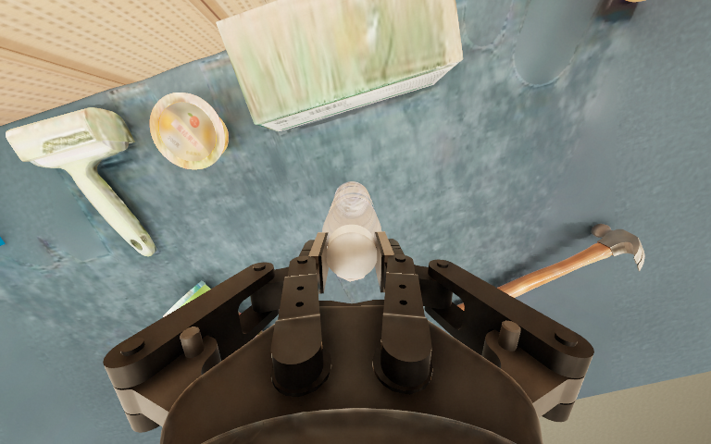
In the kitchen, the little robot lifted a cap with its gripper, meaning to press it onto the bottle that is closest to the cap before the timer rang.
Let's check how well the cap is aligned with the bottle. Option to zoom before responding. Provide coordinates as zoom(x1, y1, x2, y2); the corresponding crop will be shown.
zoom(290, 200, 410, 320)
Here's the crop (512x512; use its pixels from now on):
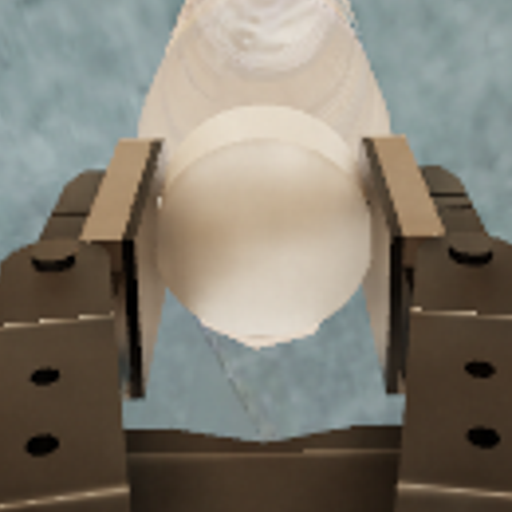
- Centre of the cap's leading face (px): (263, 200)
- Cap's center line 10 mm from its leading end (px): (263, 230)
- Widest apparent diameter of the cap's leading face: 203 px
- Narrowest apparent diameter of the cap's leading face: 183 px
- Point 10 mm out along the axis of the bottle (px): (263, 307)
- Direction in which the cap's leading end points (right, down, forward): [-0.01, -0.33, 0.94]
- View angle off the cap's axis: 25 deg
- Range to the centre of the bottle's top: 16.3 cm
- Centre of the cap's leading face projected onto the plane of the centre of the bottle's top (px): (263, 194)
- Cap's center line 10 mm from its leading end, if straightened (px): (263, 227)
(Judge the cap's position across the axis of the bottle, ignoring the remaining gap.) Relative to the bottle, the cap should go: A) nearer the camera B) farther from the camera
B
